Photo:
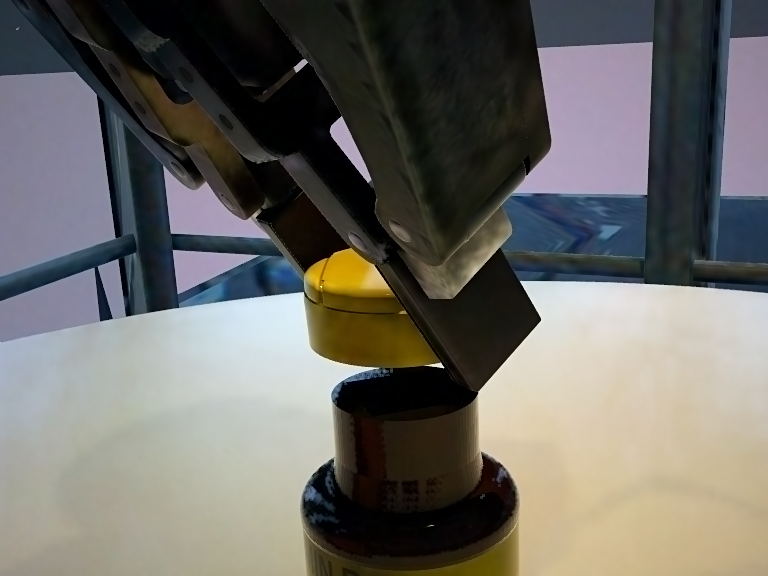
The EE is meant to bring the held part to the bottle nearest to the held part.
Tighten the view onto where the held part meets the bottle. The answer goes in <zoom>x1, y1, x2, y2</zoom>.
<zoom>220, 250, 540, 570</zoom>
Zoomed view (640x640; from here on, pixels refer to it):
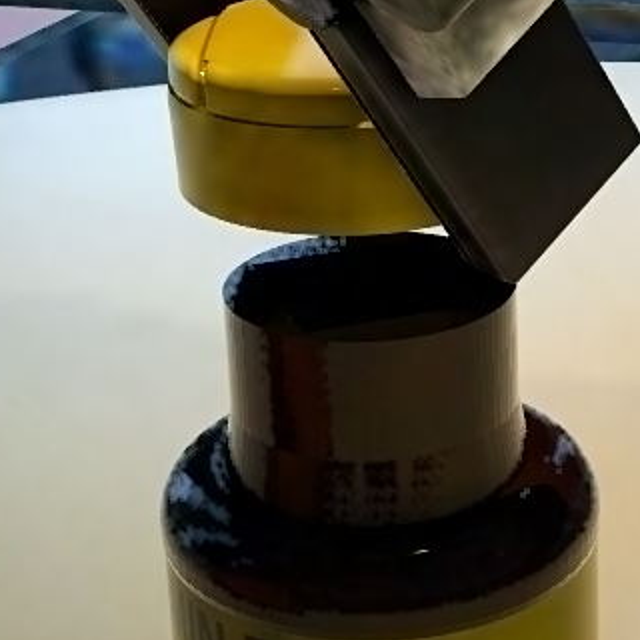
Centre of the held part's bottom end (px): (358, 170)
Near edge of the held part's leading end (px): (360, 235)
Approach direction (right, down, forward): [0.05, 0.96, 0.26]
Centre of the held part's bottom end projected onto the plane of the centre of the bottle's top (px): (362, 271)
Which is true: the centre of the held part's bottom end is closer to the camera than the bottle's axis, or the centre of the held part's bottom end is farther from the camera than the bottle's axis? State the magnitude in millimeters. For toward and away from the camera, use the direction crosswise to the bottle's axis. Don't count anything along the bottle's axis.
Farther, 3.4 mm
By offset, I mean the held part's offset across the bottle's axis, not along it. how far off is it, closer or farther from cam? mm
farther, 3.4 mm
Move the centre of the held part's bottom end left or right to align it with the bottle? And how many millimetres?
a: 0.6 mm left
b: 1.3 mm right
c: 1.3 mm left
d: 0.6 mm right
d
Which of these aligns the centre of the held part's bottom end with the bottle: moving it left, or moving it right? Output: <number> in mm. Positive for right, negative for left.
0.6
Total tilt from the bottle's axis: 1°
